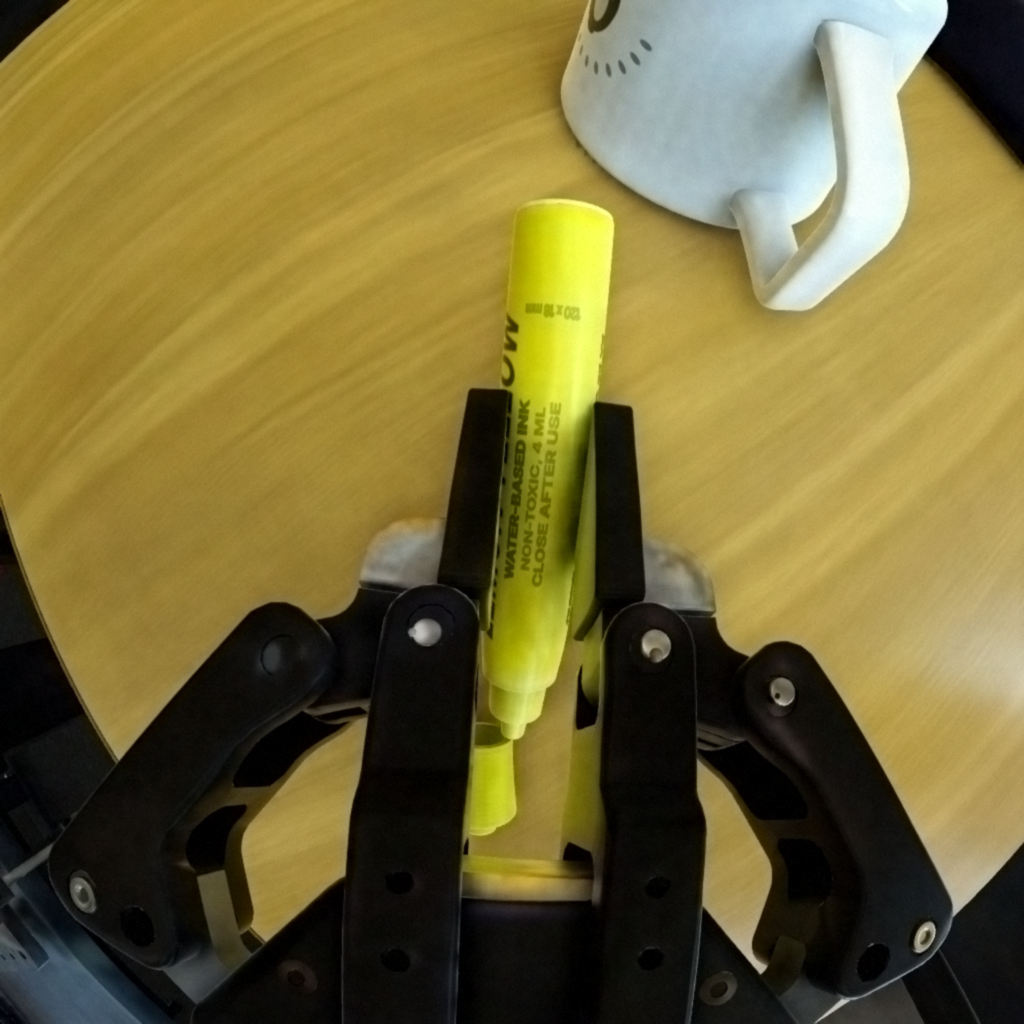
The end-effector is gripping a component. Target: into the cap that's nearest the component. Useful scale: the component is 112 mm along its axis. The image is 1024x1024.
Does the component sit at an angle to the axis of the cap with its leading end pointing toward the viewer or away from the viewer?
Away

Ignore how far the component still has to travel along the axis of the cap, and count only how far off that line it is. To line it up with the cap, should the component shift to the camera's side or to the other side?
the other side

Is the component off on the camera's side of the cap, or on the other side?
the camera's side
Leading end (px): (511, 738)
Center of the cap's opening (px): (480, 734)
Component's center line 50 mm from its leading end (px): (534, 536)
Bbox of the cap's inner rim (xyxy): [453, 724, 506, 745]
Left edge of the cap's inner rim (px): (453, 733)
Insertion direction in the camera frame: [-0.03, 1.00, -0.01]
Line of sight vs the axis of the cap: 66°
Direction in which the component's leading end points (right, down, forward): [-0.09, 0.96, 0.26]
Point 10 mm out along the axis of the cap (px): (480, 696)

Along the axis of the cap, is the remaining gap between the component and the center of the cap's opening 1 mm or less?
Yes
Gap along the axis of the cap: 1 mm
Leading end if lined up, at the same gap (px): (480, 732)
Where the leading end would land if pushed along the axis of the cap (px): (511, 740)
